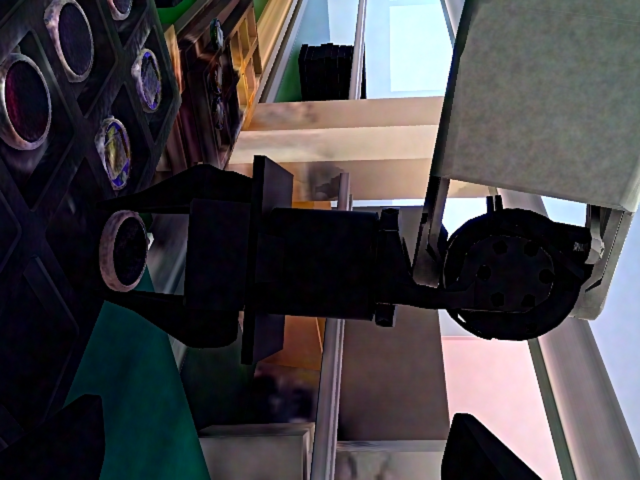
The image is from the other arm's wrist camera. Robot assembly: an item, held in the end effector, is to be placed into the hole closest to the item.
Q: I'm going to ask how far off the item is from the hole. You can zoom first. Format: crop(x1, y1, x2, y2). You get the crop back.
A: crop(0, 80, 340, 420)
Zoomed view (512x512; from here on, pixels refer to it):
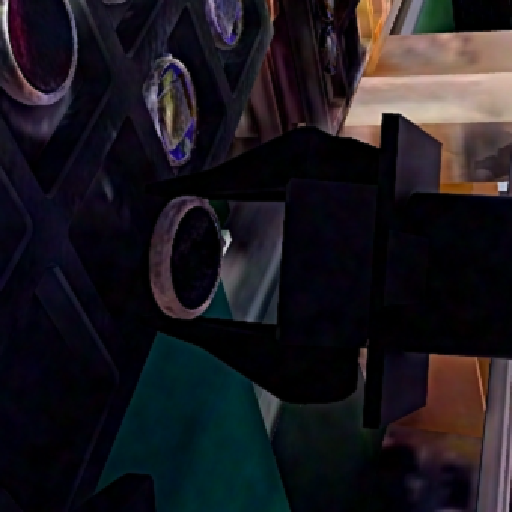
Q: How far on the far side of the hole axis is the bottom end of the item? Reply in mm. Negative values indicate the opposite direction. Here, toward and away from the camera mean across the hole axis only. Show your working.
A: Leading end at (177, 256), hole at (131, 230)
Gap along the axis ≈ 15.9 mm
Pushed straight in, it lands at (136, 257)
Its miss has a component of 4.2 px away from the camera
Scale that way ≈ 1.26 px/mm
Offset = 4.2 / 1.26 = 3.3 mm
Final answer: 3.3
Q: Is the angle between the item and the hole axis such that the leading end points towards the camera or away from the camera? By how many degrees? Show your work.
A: Leading end at (177, 256)
10 mm back along its center line: (202, 258)
If it were straight, that would be at (203, 256)
The difference has a component of 0.9 px towards the camera
At about 1.08 px/mm, that's 0.9 / 1.08 = 0.8 mm
Its rear end leans asin(0.8 / 10) = 5° that way, so its leading end points away from the camera
Final answer: 5 degrees away
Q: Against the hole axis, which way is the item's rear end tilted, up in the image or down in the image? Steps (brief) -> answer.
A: Leading end at (177, 256)
10 mm back along its center line: (202, 258)
If it were straight, that would be at (203, 256)
The difference has a component of 1.9 px down in the image
At about 2.71 px/mm, that's 1.9 / 2.71 = 0.7 mm
Its rear end leans asin(0.7 / 10) = 4° that way, so its leading end points up in the image
Final answer: down
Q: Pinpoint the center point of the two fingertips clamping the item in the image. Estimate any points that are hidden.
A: (149, 255)
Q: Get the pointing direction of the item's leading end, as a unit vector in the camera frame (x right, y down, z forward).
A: [-0.98, -0.05, 0.19]
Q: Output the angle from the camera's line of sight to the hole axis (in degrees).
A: 64
